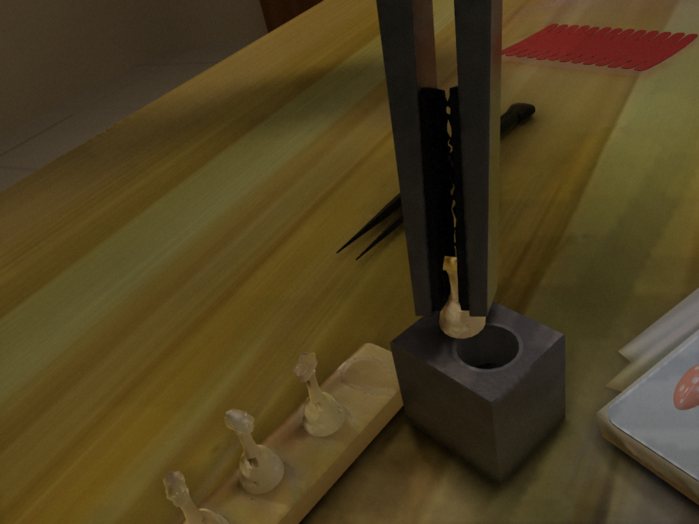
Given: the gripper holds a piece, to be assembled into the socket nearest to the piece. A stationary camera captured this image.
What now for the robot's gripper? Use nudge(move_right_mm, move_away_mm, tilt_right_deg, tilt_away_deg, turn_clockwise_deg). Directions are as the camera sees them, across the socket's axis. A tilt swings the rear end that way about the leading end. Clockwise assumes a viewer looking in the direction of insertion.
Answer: nudge(5.4, -9.3, 2, 5, 0)
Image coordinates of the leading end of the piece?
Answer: [462, 321]
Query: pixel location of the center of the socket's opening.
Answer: [487, 346]
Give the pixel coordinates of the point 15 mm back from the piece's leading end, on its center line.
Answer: [455, 280]
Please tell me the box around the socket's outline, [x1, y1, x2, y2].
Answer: [456, 325, 518, 368]
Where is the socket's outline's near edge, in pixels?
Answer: [490, 369]
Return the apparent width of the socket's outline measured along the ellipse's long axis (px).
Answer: 63
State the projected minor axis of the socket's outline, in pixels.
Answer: 43
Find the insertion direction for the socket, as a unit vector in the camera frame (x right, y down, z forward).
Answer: [0.20, 0.80, 0.57]
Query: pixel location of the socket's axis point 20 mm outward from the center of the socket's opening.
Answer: [480, 284]
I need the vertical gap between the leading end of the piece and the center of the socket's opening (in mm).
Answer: 0.8
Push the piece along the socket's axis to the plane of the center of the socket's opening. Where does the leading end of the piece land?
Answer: [462, 323]
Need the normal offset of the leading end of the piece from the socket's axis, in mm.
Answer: 10.8
